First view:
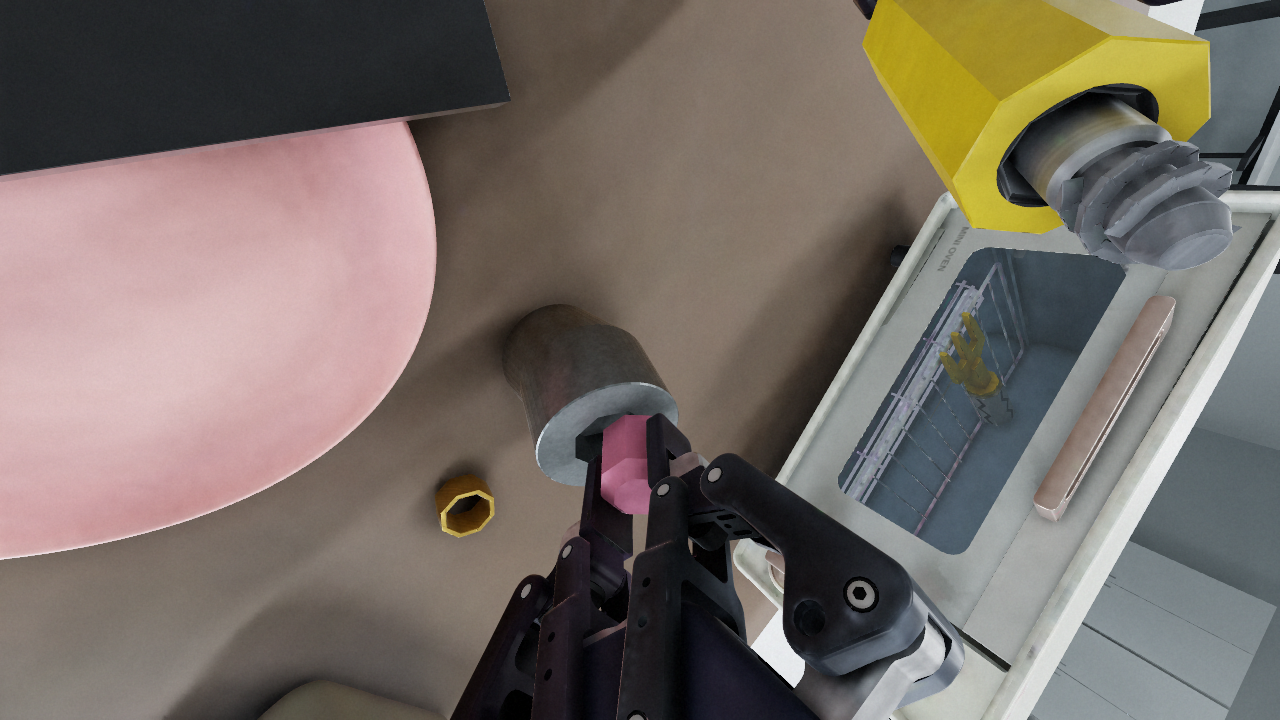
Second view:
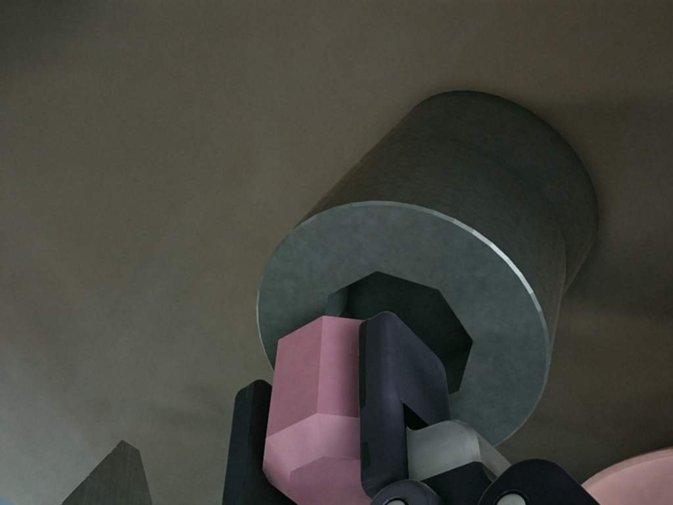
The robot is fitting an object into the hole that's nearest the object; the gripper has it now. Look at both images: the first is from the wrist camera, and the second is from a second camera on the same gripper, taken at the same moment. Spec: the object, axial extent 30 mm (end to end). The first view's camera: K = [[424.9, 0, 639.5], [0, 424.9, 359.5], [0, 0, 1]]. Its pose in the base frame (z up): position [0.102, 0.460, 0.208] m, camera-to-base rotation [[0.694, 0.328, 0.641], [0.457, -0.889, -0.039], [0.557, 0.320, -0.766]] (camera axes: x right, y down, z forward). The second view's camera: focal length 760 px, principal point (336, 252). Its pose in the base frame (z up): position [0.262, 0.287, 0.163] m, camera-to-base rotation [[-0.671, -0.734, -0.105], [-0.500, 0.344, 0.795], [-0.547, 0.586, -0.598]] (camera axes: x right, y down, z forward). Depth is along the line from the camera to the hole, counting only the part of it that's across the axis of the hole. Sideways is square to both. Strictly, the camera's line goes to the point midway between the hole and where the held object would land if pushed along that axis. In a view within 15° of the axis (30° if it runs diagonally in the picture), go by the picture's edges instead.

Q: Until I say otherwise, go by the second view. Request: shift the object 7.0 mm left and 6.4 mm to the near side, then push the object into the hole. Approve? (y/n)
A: No. That move goes the wrong way. Tilt the object's rear end 21 deg left and 4 deg to the near side, pivoting on its leading end. Move the object 7.0 mm right and 6.4 mm to the near side. Then push it straight in.
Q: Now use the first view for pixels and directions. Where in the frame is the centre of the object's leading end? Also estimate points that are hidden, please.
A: (636, 441)
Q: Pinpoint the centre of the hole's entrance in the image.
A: (611, 439)
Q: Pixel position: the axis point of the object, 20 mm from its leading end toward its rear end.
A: (638, 476)
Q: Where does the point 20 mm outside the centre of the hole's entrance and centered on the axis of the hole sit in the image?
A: (626, 477)
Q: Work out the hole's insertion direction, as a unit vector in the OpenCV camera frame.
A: [-0.36, -0.62, 0.70]
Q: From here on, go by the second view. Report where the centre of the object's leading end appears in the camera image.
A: (342, 366)
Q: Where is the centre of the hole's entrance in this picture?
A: (393, 342)
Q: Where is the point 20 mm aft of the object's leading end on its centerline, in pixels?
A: (340, 443)
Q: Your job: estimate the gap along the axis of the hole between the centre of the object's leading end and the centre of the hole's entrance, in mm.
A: 7.3
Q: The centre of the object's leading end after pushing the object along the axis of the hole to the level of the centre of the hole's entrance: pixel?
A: (353, 347)
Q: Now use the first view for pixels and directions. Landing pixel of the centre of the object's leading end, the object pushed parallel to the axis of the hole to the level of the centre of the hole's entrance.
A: (630, 428)
